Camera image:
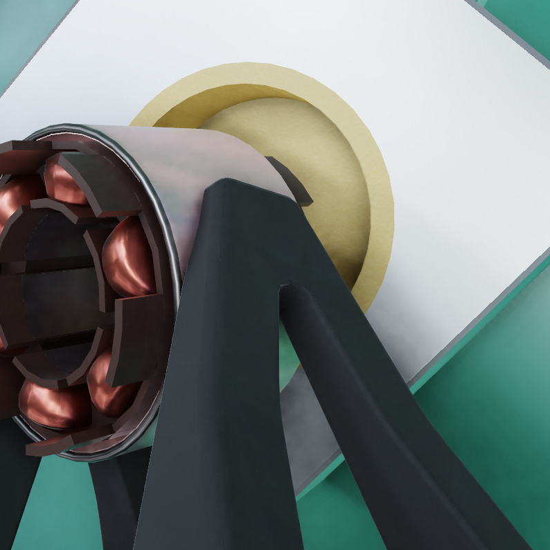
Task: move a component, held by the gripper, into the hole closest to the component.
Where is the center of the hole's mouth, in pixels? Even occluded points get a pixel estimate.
(235, 217)
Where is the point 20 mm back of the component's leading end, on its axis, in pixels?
(138, 281)
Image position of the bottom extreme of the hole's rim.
(231, 355)
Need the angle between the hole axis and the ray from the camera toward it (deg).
21
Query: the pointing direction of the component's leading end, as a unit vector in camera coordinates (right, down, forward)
[0.71, 0.01, 0.71]
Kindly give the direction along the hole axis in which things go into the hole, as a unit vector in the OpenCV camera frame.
[0.42, 0.10, 0.90]
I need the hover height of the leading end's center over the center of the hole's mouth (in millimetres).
14
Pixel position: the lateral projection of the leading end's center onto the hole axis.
(203, 214)
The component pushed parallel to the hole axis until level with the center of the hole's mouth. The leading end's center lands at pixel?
(260, 269)
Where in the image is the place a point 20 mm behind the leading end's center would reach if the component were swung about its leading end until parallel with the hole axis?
(177, 271)
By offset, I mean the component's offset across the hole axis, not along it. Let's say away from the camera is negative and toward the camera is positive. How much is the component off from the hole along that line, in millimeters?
+5 mm
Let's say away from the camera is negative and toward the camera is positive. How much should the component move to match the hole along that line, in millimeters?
-5 mm
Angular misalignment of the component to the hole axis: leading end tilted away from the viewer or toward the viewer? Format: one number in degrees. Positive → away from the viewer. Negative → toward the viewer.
-20
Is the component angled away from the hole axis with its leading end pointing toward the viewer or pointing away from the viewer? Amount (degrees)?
20° toward
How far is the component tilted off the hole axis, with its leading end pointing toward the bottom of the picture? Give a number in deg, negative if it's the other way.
-5
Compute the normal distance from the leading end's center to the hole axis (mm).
10
